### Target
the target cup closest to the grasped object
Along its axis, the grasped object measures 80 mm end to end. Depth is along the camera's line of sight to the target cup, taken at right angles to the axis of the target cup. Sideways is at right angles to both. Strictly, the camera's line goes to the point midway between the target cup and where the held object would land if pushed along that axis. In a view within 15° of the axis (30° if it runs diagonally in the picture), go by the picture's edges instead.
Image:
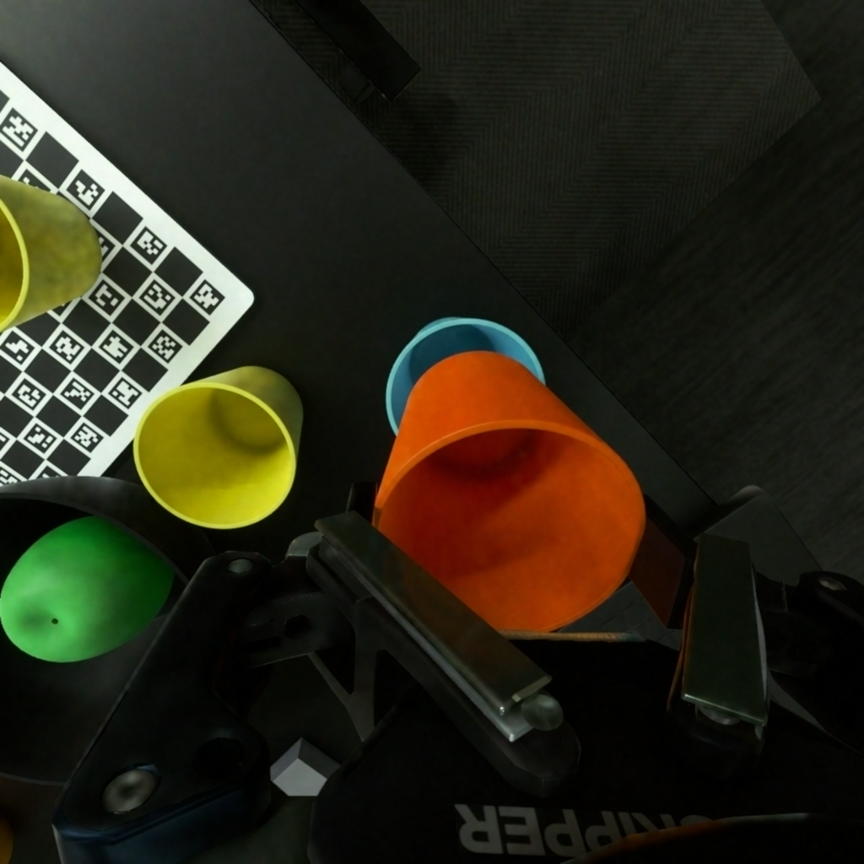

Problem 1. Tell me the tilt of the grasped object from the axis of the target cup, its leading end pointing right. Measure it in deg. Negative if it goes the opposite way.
4
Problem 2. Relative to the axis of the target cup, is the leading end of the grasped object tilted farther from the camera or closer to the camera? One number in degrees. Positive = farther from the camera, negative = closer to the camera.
-8
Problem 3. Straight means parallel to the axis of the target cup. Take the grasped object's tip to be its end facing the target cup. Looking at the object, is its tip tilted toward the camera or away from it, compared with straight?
toward
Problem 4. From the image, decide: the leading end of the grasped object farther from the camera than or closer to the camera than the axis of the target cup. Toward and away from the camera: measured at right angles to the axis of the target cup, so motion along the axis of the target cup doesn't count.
closer
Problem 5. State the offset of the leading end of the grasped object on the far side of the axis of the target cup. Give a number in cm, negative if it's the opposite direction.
-0.47
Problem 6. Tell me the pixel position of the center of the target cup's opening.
[466, 399]
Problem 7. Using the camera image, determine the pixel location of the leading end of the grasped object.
[475, 416]
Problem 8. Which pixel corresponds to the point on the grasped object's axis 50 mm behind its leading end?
[492, 484]
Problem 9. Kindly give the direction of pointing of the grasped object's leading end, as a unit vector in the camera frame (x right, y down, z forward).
[-0.04, -0.47, 0.88]
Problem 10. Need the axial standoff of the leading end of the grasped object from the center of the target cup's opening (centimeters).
4.07 cm
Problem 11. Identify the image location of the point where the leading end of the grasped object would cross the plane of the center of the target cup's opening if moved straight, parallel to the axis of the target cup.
[464, 390]
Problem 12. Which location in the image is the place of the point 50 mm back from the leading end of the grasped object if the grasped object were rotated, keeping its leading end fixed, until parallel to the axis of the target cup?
[494, 464]
